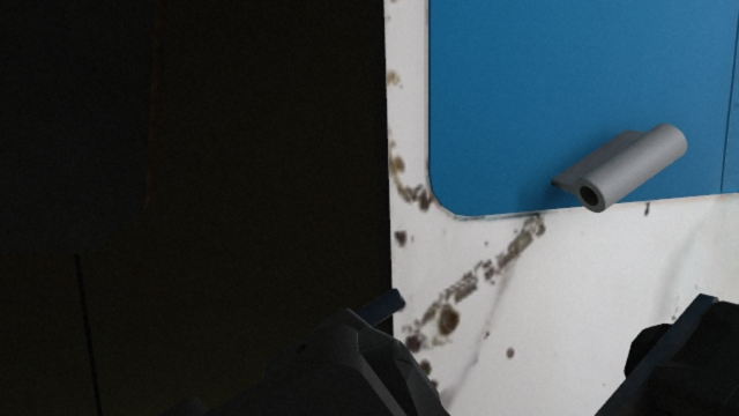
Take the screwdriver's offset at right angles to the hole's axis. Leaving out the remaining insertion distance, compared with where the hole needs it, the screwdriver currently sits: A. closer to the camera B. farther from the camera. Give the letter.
B

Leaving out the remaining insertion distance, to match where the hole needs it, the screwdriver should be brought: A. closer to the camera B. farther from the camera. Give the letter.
A

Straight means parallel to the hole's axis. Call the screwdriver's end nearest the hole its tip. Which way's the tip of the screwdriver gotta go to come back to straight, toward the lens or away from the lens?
Away

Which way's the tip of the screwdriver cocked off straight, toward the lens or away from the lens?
Toward

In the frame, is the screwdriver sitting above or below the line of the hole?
Above
